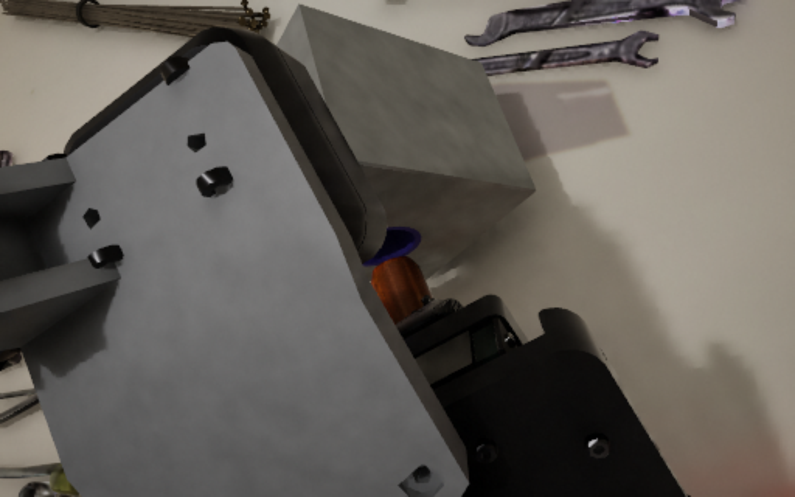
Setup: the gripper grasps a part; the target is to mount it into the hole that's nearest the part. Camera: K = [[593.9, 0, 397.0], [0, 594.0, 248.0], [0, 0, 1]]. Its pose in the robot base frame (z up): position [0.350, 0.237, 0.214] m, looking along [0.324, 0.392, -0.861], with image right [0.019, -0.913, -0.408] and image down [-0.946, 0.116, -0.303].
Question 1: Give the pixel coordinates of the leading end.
[391, 267]
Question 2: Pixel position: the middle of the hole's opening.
[382, 247]
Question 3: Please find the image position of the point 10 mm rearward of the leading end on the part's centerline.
[402, 292]
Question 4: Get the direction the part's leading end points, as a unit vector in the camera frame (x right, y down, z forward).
[-0.36, -0.83, 0.42]
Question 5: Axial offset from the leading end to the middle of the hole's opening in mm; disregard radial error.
6 mm
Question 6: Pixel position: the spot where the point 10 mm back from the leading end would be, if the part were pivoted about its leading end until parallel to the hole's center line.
[399, 293]
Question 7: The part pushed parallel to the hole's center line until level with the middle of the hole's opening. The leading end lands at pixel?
[387, 251]
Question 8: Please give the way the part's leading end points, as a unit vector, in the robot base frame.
[0.92, 0.40, 0.04]
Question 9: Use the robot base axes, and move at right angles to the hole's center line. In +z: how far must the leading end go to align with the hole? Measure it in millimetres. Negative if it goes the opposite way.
+4
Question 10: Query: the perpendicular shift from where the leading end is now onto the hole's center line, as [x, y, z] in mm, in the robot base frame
[0.1, -0.2, 4.4]
